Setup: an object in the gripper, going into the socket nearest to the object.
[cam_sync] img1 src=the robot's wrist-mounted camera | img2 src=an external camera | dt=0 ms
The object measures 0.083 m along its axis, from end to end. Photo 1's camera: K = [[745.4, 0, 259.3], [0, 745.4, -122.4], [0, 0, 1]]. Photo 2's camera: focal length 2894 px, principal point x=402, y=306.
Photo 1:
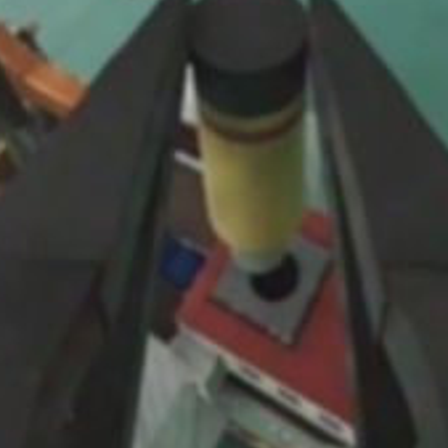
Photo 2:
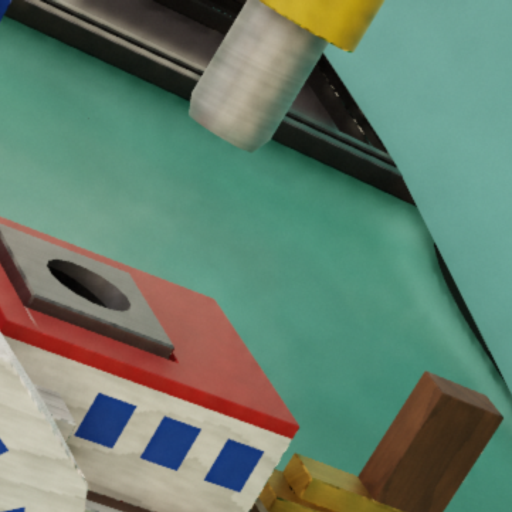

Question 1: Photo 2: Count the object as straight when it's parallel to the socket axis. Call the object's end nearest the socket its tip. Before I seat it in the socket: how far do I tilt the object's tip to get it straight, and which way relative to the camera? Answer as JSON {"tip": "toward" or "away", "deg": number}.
{"tip": "away", "deg": 7}
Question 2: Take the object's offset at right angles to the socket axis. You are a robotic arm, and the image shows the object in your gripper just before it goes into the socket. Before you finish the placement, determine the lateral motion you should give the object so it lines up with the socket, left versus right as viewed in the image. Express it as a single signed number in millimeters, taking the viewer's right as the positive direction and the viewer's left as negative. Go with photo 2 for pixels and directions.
-6.1 mm
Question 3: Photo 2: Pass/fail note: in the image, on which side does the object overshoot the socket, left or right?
Right
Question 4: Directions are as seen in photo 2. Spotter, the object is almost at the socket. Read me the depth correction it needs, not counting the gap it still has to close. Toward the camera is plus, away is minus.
-3.5 mm
